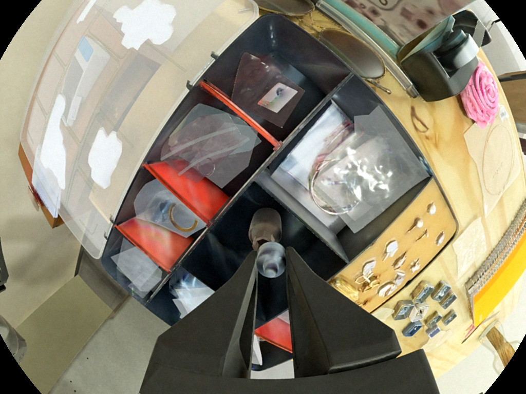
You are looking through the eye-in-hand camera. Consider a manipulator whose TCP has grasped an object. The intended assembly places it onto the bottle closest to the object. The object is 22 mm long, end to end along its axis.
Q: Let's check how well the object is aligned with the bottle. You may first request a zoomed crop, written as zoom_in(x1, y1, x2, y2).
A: zoom_in(220, 210, 320, 310)
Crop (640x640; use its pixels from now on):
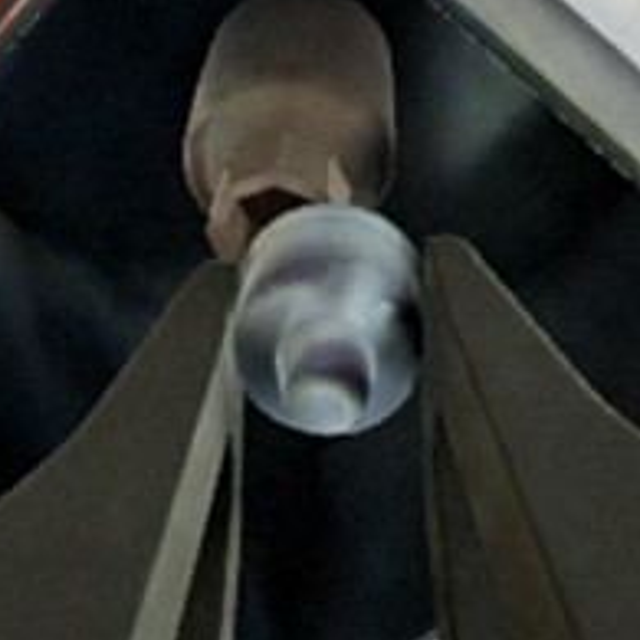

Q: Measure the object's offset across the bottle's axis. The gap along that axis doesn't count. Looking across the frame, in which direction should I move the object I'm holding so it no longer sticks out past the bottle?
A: To the left.

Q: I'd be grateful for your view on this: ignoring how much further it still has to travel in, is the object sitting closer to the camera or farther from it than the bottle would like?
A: farther

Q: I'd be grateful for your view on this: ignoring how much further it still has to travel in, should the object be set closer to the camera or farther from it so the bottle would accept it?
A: closer

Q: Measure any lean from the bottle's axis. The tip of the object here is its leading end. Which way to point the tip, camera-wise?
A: Toward the camera.

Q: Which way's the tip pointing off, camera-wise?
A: Away from the camera.

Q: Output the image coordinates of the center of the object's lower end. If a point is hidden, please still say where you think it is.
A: (333, 292)

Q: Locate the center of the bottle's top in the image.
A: (275, 233)

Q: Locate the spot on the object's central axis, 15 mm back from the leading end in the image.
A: (329, 363)

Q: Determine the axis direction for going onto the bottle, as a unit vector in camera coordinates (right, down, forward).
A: [0.09, -0.28, 0.96]

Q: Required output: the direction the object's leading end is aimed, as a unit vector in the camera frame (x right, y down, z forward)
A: [0.06, -0.09, 0.99]

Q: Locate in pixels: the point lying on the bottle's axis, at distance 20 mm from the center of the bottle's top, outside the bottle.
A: (252, 360)

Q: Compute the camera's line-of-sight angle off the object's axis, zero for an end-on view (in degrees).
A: 22

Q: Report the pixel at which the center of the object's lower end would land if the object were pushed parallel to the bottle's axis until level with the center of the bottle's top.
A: (336, 258)
